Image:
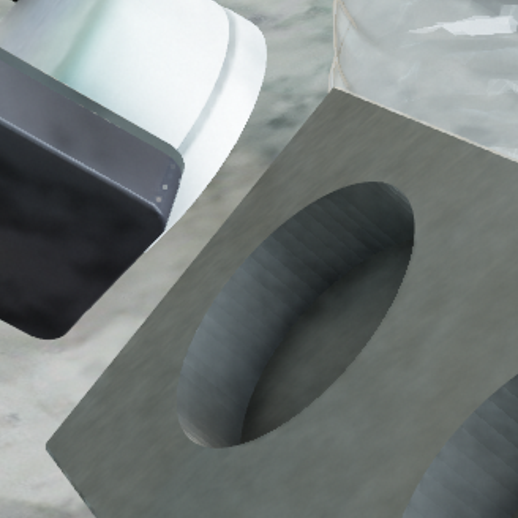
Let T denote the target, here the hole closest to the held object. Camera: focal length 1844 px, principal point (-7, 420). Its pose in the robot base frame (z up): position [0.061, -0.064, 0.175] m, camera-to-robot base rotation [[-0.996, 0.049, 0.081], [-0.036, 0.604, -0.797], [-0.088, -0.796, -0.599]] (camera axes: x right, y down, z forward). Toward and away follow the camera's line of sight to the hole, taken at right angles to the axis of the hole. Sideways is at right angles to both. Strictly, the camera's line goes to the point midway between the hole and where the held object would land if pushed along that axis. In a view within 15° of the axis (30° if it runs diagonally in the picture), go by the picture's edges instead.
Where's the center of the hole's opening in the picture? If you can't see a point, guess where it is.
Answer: (289, 312)
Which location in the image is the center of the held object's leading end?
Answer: (147, 158)
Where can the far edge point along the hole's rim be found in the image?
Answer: (237, 268)
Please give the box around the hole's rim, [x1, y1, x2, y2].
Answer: [176, 181, 413, 447]
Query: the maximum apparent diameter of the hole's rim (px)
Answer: 325 px
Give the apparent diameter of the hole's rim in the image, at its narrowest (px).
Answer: 147 px
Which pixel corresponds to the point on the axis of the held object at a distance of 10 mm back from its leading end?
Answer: (62, 89)
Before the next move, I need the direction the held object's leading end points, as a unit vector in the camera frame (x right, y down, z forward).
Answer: [0.76, 0.53, 0.38]
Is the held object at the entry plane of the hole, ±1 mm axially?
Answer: no
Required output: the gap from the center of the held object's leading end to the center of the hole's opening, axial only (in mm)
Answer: 21 mm
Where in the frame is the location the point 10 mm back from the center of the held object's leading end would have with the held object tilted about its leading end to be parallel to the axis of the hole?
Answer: (62, 88)
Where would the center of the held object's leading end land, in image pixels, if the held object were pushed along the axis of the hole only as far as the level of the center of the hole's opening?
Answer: (314, 297)
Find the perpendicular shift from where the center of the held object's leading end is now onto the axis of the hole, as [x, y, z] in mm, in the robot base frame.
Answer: [2.2, -0.8, -2.1]
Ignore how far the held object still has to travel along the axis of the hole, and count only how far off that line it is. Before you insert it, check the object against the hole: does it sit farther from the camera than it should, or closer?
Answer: Closer
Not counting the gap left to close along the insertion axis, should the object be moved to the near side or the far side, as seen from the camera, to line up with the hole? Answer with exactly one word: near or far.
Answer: far
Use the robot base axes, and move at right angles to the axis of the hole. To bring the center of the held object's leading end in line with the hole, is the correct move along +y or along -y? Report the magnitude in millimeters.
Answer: -y, 1 mm
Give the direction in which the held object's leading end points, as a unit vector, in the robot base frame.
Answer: [-0.70, -0.01, -0.72]
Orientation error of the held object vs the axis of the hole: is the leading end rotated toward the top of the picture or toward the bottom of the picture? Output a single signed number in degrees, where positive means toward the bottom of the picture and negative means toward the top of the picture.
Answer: -0.5
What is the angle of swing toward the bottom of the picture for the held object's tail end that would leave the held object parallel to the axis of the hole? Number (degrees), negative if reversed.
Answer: -0.5
